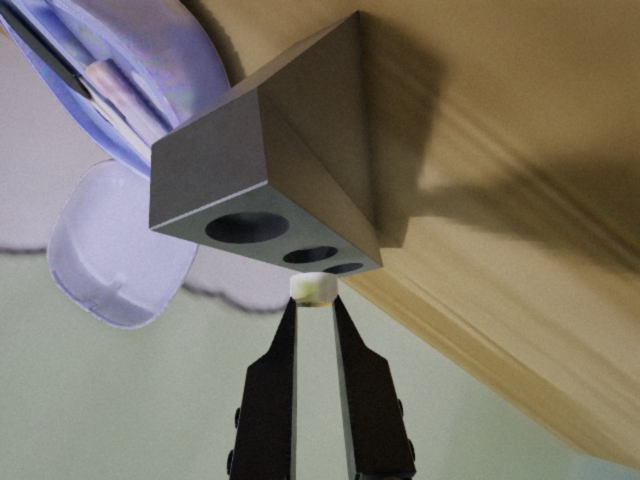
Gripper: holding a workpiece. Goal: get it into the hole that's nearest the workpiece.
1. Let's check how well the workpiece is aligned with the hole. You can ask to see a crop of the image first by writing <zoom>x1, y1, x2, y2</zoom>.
<zoom>260, 220, 360, 320</zoom>
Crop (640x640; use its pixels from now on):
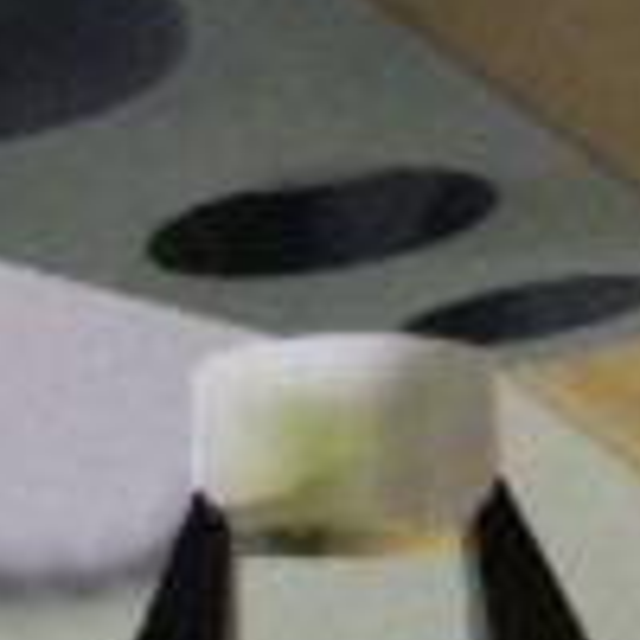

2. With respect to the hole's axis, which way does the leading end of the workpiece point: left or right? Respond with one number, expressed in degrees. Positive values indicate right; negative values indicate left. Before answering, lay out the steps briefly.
Leading end at [345, 370]
10 mm back along its center line: [351, 527]
If it were straight, that would be at [370, 525]
The difference has a component of 19.1 px left
At about 15.91 px/mm, that's 19.1 / 15.91 = 1.2 mm
Its rear end leans asin(1.2 / 10) = 7° that way, so its leading end points right
Answer: 7

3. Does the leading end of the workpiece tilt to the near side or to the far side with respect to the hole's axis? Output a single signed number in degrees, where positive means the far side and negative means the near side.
2
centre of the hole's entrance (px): [323, 227]
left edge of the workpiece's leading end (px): [194, 377]
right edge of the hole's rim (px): [500, 198]
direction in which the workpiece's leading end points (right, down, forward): [-0.04, -0.94, 0.35]
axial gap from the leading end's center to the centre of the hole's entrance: 9.6 mm
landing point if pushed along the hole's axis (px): [322, 229]
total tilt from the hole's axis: 7 deg
